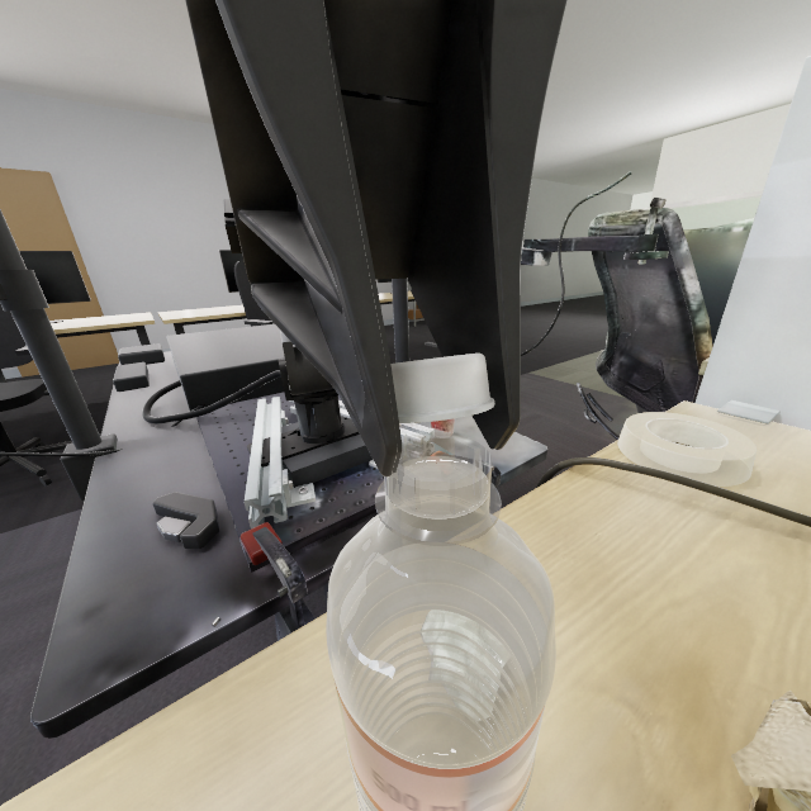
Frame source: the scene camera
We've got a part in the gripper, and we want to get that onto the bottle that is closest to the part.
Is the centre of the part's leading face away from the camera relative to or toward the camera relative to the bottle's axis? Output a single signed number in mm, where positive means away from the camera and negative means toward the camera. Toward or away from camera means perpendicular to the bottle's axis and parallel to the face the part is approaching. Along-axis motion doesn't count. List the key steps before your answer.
Lower end at [433, 410], bottle at [436, 455]
Gap along the axis ≈ 8.9 mm
Pushed straight on, it lands at [433, 443]
Its miss has a component of 12.5 px away from the camera
Scale that way ≈ 2.08 px/mm
Offset = 12.5 / 2.08 = 6.0 mm
Answer: 6.0
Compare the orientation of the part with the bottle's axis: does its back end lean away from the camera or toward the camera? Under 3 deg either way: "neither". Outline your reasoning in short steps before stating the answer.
Lower end at [433, 410]
10 mm back along its center line: [428, 369]
If it were straight, that would be at [433, 370]
The difference has a component of 3.1 px away from the camera
At about 1.22 px/mm, that's 3.1 / 1.22 = 2.5 mm
Its back end leans asin(2.5 / 10) = 14° that way, so its lower end points toward the camera
Answer: Away
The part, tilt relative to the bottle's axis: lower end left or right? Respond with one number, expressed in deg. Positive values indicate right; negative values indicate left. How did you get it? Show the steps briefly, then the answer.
Lower end at [433, 410]
10 mm back along its center line: [428, 369]
If it were straight, that would be at [433, 370]
The difference has a component of 4.6 px left
At about 4.3 px/mm, that's 4.6 / 4.3 = 1.1 mm
Its back end leans asin(1.1 / 10) = 6° that way, so its lower end points right
Answer: 6
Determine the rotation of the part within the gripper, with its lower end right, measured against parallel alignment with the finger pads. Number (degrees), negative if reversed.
0
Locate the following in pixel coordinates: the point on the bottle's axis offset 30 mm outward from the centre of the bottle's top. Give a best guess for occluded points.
[436, 326]
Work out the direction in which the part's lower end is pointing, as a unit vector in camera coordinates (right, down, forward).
[0.12, 0.98, 0.12]
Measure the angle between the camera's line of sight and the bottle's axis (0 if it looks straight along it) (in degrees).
59 deg
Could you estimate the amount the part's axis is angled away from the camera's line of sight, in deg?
81 deg
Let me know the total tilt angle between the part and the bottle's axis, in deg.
16 deg
